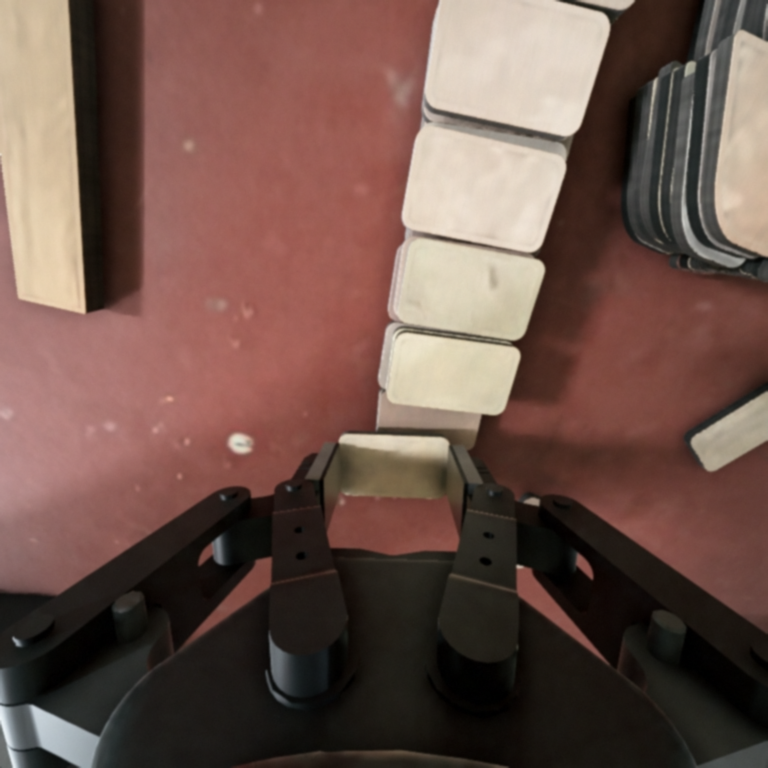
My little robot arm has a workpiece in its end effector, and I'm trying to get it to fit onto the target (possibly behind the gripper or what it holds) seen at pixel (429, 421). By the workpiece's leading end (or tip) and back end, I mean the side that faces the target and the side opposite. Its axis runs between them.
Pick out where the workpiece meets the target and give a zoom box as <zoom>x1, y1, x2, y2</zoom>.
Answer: <zoom>200, 320, 510, 630</zoom>
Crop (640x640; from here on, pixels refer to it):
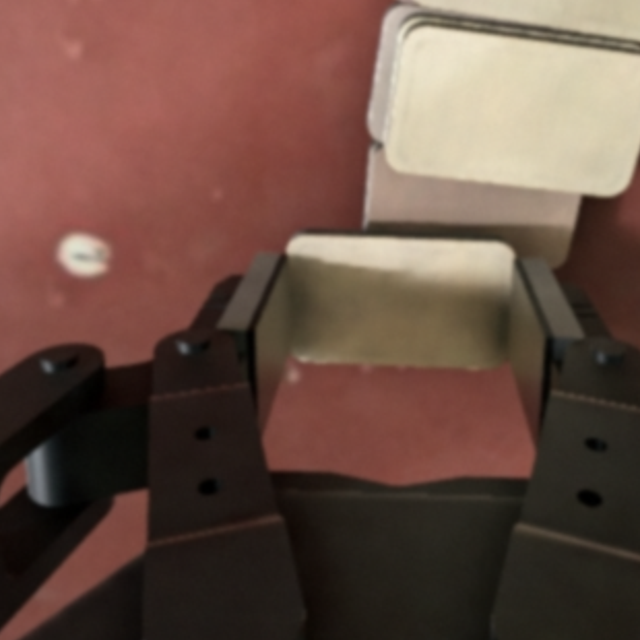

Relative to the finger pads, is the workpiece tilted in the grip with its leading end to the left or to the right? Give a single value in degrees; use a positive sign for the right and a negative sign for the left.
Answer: 0

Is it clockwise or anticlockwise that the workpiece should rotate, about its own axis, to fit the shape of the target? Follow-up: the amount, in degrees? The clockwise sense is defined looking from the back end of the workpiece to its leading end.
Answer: Clockwise, 5°

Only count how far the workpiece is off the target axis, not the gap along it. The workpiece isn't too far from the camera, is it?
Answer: Yes, it is.

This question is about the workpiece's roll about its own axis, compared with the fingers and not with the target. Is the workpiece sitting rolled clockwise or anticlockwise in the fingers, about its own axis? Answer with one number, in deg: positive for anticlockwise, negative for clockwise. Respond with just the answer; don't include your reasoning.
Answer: -1

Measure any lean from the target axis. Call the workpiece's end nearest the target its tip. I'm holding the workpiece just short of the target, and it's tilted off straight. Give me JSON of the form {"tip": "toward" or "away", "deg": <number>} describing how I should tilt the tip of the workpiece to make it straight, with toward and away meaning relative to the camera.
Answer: {"tip": "toward", "deg": 11}
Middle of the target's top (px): (473, 210)
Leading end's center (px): (399, 294)
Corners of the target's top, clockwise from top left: (375, 141), (591, 161), (564, 272), (361, 257)
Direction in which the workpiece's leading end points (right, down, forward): [0.03, -0.19, 0.98]
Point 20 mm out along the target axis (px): (489, 257)
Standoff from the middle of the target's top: 12.4 mm
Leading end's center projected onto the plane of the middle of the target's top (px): (396, 262)
